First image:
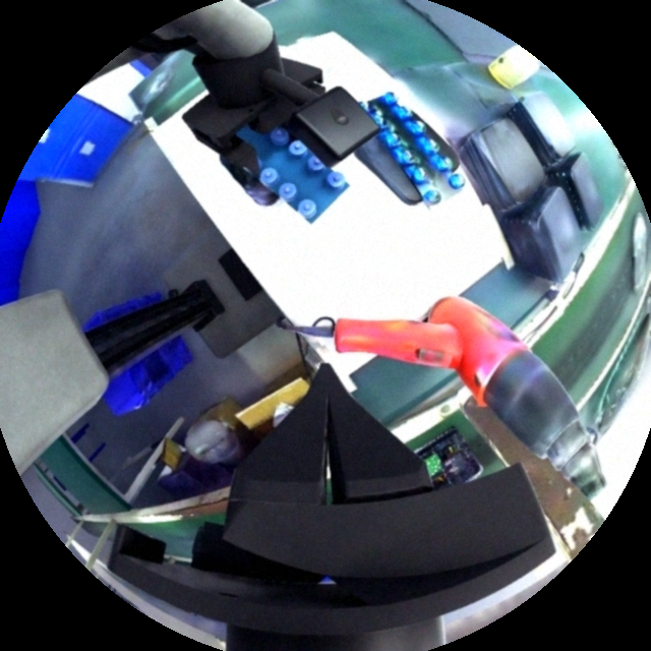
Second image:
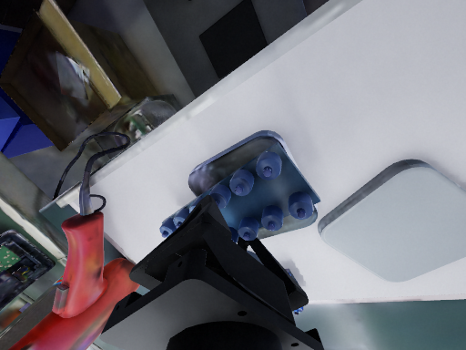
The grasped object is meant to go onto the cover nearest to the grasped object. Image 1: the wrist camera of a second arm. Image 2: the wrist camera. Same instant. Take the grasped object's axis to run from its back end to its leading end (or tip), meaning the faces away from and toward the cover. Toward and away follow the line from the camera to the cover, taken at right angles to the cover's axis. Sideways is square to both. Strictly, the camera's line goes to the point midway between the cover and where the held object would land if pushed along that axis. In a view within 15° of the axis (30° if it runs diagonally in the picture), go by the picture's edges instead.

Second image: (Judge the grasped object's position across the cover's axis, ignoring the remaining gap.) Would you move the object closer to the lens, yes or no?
Yes
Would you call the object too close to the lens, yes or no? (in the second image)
No
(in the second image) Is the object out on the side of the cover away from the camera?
Yes
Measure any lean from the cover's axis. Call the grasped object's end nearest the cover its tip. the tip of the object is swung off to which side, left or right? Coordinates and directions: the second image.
right
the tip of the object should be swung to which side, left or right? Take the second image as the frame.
left
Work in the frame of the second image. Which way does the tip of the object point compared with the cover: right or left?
Right
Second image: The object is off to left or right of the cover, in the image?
Left
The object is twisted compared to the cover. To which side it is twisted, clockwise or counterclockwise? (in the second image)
Counterclockwise
